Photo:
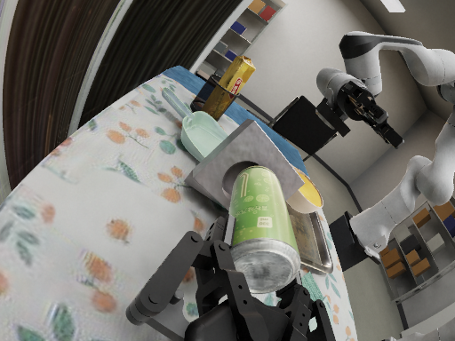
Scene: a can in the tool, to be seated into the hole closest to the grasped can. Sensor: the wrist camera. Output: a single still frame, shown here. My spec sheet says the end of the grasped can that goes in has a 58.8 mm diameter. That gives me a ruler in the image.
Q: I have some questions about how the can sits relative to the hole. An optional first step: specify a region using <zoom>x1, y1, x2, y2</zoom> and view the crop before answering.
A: <zoom>190, 90, 420, 320</zoom>
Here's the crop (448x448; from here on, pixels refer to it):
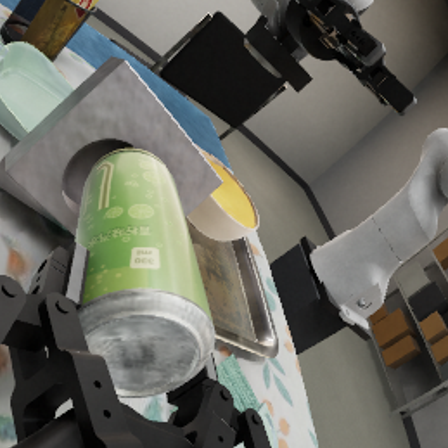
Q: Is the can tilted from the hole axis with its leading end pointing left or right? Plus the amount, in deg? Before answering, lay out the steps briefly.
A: Leading end at (129, 188)
50 mm back along its center line: (131, 227)
If it were straight, that would be at (154, 222)
The difference has a component of 21.5 px left
At about 1.76 px/mm, that's 21.5 / 1.76 = 12.2 mm
Its back end leans asin(12.2 / 50) = 14° that way, so its leading end points right
So: Right, 14°
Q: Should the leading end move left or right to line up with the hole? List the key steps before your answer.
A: Leading end at (129, 188), hole at (107, 182)
Gap along the axis ≈ 9.5 mm
Pushed straight in, it lands at (125, 183)
Its miss has a component of 18.4 px right
Scale that way ≈ 1.46 px/mm
Offset = 18.4 / 1.46 = 12.6 mm
So: Left
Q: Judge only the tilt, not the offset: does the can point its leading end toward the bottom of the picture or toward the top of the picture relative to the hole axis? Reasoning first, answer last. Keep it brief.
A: Leading end at (129, 188)
50 mm back along its center line: (131, 227)
If it were straight, that would be at (154, 222)
The difference has a component of 4.9 px toward the bottom of the picture
At about 1.65 px/mm, that's 4.9 / 1.65 = 3.0 mm
Its back end leans asin(3.0 / 50) = 3° that way, so its leading end points toward the top of the picture
So: Up
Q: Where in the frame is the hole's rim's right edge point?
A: (150, 180)
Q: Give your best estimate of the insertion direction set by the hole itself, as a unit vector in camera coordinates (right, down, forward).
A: [-0.15, -0.30, 0.94]
